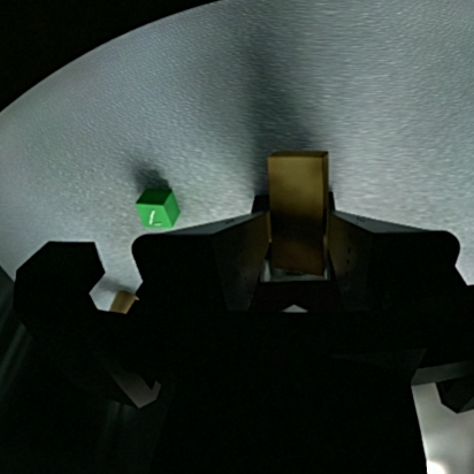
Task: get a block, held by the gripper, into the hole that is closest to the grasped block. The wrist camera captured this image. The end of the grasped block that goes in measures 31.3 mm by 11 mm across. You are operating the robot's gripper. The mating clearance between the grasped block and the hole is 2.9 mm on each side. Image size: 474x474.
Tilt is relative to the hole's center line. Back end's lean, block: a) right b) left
a

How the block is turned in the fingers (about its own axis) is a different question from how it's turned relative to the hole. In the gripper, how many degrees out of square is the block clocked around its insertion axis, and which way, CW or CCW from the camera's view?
19° CW

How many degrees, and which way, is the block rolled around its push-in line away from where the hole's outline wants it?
19° clockwise.

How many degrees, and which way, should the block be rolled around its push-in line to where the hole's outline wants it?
19° counterclockwise.

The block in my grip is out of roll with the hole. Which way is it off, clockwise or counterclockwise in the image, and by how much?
Clockwise, by 19°.

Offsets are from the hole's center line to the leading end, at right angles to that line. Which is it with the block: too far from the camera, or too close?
Too close to the camera, 3 mm.

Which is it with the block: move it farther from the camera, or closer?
Move it farther from the camera, 3 mm.

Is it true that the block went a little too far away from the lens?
No

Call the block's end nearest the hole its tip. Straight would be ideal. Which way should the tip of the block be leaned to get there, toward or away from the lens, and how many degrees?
Away from the lens, 12°

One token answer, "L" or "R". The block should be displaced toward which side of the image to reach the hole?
L

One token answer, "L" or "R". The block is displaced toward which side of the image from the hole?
R
